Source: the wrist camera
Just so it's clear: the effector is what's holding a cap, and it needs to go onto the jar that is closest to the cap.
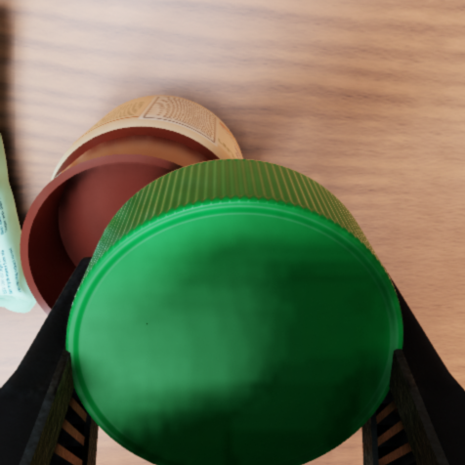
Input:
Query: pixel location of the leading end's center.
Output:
(234, 293)
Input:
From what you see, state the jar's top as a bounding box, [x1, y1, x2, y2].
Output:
[20, 154, 246, 354]
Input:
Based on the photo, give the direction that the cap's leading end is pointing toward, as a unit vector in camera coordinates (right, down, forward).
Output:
[-0.06, -0.38, 0.92]
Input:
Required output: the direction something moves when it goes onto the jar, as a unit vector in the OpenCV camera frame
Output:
[-0.06, -0.38, 0.92]
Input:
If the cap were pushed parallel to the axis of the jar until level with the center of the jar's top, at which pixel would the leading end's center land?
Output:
(232, 268)
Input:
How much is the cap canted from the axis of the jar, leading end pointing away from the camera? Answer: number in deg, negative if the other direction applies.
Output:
0
